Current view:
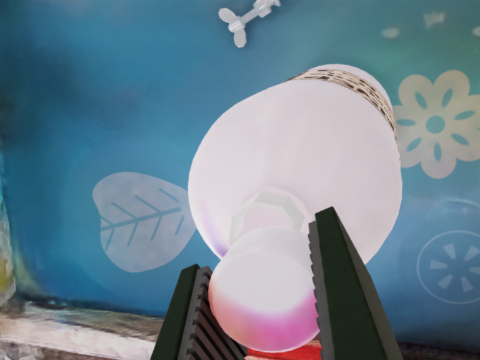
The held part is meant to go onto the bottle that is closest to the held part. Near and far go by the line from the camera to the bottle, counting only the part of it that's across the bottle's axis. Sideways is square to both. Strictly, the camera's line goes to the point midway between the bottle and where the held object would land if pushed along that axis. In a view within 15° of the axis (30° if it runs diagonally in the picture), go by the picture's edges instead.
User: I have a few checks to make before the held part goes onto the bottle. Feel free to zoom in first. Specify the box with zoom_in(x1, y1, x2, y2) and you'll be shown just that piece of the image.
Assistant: zoom_in(150, 110, 400, 360)
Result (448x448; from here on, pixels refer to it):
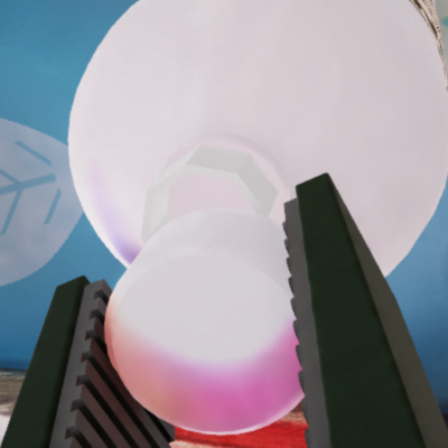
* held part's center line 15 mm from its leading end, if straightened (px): (204, 348)
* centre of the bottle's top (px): (203, 227)
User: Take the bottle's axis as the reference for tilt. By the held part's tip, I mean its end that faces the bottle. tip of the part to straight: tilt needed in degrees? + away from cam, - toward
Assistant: -5°
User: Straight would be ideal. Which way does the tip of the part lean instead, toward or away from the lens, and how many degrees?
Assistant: Away from the lens, 5°
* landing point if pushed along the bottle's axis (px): (254, 234)
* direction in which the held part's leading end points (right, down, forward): [0.21, -0.18, 0.96]
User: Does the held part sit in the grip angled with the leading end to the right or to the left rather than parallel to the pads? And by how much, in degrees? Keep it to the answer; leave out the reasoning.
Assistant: 0°
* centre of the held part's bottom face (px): (226, 298)
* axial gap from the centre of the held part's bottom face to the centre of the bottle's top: 25 mm
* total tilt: 5°
